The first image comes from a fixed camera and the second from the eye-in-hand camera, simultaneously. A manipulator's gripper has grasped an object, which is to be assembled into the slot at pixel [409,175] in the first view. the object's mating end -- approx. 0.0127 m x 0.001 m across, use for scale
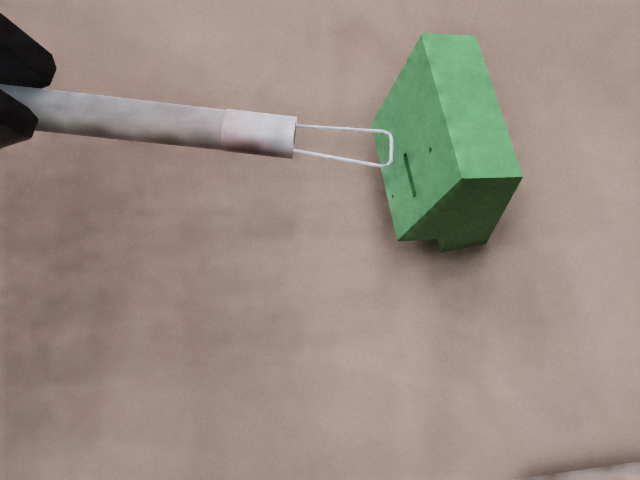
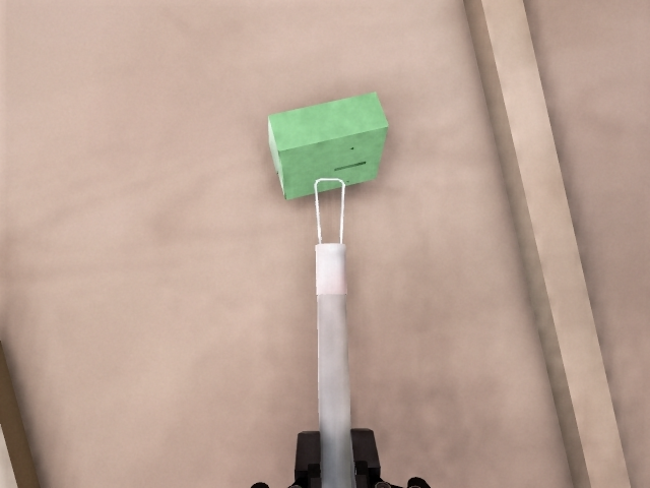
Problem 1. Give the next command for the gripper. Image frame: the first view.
Tilt the object's tail end 7° down in the image and 15° towards the camera, pivoting on its leading end. Shift the object 7 mm down in the image and 7 mm towards the camera. Then slide it straight in.
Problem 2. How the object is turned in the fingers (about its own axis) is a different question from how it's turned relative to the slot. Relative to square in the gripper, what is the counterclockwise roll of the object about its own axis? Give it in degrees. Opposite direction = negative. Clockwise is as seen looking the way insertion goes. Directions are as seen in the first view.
-3
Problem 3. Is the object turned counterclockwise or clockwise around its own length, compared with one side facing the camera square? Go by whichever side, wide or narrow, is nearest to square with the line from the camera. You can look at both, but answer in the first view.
counterclockwise
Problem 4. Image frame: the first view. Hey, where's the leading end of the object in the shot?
[393, 149]
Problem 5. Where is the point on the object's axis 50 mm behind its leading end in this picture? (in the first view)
[219, 130]
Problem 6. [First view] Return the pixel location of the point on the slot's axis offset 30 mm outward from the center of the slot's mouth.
[305, 177]
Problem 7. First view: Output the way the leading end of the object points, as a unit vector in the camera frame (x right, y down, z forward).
[0.99, 0.10, 0.03]
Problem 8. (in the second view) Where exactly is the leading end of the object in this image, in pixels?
[329, 178]
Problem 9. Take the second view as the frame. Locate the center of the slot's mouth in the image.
[350, 166]
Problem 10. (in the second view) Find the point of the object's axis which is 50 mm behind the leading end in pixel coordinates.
[332, 299]
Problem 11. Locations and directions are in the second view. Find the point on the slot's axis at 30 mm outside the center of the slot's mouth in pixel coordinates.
[371, 230]
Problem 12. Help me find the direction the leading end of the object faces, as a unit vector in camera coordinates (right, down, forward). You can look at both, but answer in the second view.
[-0.02, -0.98, 0.20]
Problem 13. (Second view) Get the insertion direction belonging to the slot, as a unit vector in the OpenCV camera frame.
[-0.27, -0.90, 0.34]
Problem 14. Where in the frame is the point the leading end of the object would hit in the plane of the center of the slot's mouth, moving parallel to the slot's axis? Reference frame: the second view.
[328, 173]
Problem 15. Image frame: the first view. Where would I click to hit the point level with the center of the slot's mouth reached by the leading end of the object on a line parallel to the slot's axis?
[399, 149]
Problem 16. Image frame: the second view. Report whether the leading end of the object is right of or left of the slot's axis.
left
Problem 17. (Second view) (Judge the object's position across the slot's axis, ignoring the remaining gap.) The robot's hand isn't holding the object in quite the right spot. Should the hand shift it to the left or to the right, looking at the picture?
It should shift it to the right.
